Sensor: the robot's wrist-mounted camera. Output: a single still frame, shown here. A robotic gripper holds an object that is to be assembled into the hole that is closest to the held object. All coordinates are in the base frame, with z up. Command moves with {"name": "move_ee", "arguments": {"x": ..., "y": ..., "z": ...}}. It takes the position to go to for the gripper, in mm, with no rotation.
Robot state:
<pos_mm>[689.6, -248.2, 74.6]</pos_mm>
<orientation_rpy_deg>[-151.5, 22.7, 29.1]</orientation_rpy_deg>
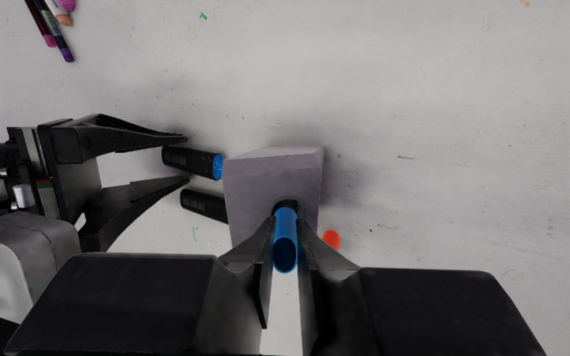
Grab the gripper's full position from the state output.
[689.6, -248.2, 74.6]
